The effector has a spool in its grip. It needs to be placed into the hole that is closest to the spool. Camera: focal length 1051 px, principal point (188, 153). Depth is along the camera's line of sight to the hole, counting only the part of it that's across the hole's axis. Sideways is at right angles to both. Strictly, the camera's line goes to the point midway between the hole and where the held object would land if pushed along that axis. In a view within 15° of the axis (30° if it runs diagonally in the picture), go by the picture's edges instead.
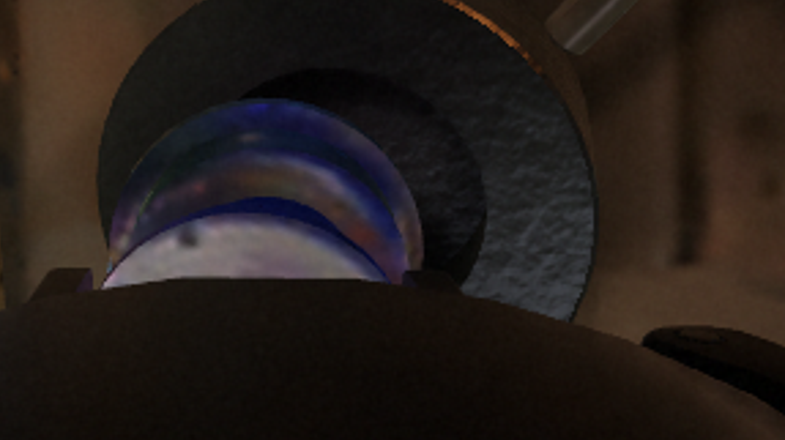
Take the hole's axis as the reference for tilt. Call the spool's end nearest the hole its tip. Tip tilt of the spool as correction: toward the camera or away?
As correction, the tip should be tilted 11° toward the camera.

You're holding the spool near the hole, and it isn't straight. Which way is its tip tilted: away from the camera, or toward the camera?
away

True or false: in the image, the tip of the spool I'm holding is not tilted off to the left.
False

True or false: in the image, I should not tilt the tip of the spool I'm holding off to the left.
True

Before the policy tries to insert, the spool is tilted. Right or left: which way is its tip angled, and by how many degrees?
Left, 10 degrees

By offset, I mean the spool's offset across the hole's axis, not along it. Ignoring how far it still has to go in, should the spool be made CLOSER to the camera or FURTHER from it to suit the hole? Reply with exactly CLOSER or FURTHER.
CLOSER

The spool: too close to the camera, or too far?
Too far

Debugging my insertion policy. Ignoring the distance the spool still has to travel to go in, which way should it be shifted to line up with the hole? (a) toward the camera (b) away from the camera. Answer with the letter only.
a

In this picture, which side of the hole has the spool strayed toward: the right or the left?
It has strayed toward the left.

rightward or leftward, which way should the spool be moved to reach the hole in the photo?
rightward
